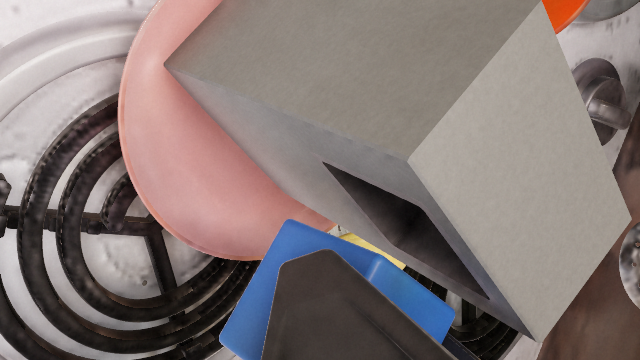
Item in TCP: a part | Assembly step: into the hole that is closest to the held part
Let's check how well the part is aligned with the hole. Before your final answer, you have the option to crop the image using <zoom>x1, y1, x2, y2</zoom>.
<zoom>210, 40, 530, 360</zoom>
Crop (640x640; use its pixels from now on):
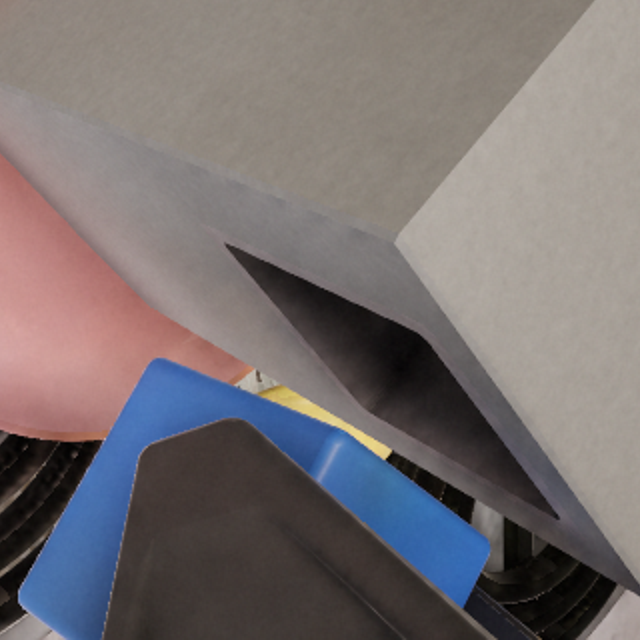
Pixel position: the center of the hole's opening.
[388, 378]
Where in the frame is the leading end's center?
[323, 446]
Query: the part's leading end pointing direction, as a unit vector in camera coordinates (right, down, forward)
[0.48, -0.85, 0.19]
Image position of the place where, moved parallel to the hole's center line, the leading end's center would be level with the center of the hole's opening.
[379, 377]
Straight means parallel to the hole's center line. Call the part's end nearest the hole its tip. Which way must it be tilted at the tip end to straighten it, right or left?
right
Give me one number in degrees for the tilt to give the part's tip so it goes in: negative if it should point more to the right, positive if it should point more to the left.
-11°
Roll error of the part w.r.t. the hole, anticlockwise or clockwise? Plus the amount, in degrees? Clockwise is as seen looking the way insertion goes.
Clockwise, 2°
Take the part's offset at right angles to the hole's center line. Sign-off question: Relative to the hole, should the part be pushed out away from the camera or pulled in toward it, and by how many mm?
In toward the camera, 2.4 mm
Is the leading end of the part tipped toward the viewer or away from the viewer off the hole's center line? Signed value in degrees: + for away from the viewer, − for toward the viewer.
-1
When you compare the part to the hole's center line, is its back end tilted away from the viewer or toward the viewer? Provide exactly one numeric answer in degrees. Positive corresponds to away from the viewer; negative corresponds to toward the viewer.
1
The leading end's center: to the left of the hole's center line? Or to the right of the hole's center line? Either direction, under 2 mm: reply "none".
none
